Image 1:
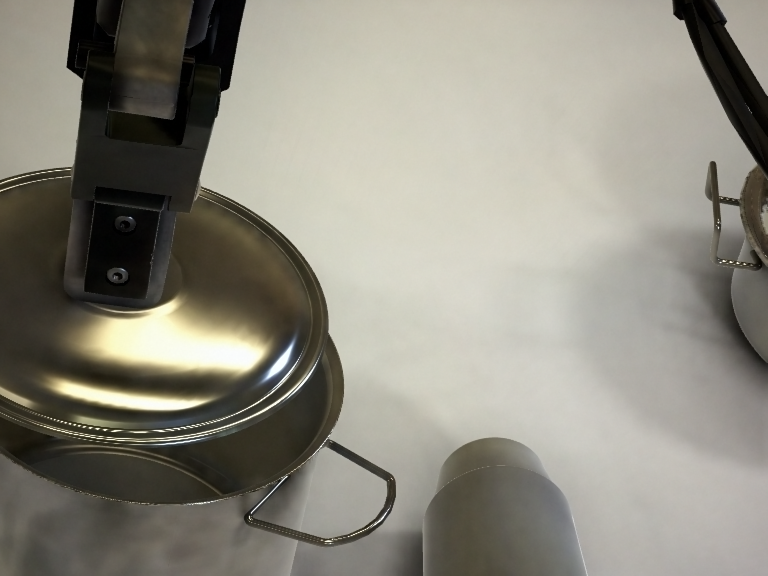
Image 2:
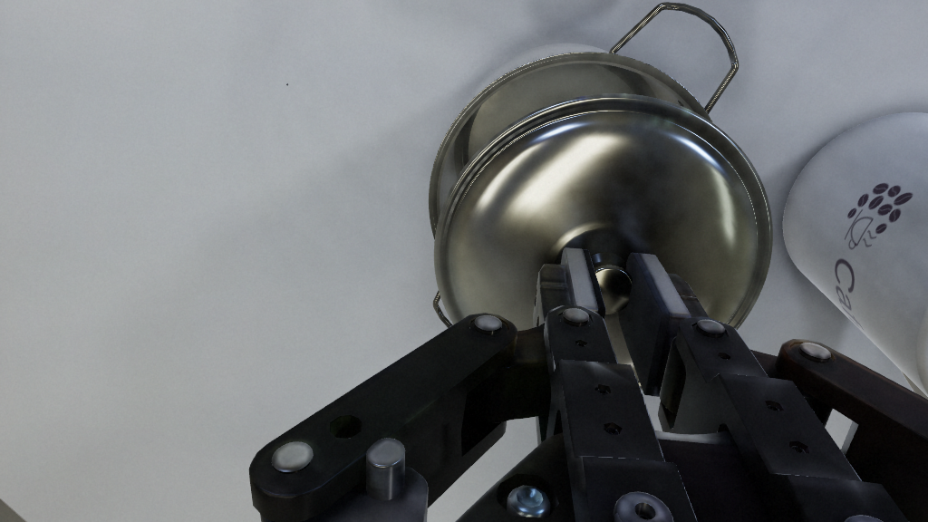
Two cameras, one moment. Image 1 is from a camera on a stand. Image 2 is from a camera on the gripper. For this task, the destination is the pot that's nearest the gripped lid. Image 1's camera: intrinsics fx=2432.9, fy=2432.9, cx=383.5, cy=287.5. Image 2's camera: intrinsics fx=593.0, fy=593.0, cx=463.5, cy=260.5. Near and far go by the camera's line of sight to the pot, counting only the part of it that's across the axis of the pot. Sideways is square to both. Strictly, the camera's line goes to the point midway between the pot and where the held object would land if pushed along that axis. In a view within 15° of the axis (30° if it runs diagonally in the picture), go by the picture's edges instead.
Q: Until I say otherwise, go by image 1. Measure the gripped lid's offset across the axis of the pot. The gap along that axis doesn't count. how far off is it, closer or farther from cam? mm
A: closer, 5.9 mm
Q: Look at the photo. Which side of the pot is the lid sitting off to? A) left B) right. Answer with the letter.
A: A
